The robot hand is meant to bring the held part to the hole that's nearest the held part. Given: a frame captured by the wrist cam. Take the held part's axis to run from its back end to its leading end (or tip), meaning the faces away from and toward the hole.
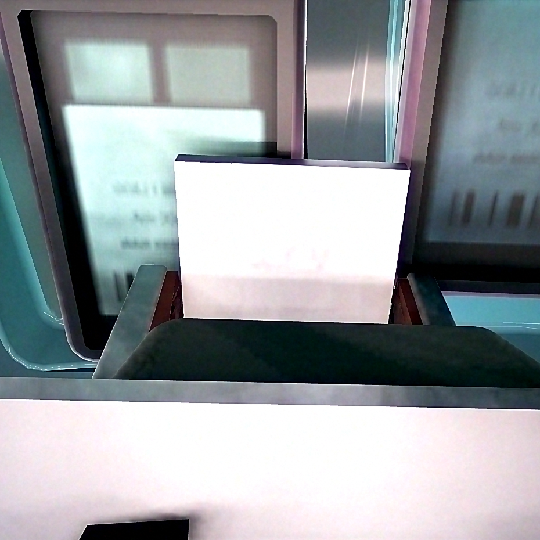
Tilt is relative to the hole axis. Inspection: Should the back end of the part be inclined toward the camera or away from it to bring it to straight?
The back end should be inclined 2° away from the camera.
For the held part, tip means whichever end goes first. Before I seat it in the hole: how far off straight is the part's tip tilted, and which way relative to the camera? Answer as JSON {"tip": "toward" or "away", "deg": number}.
{"tip": "away", "deg": 2}
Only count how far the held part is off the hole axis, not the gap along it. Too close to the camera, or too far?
Too far.
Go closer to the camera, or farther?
Closer.
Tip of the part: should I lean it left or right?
Right.
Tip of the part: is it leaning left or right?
Left.
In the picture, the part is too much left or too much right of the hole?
Too much right
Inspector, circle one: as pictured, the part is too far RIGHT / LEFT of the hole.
Right
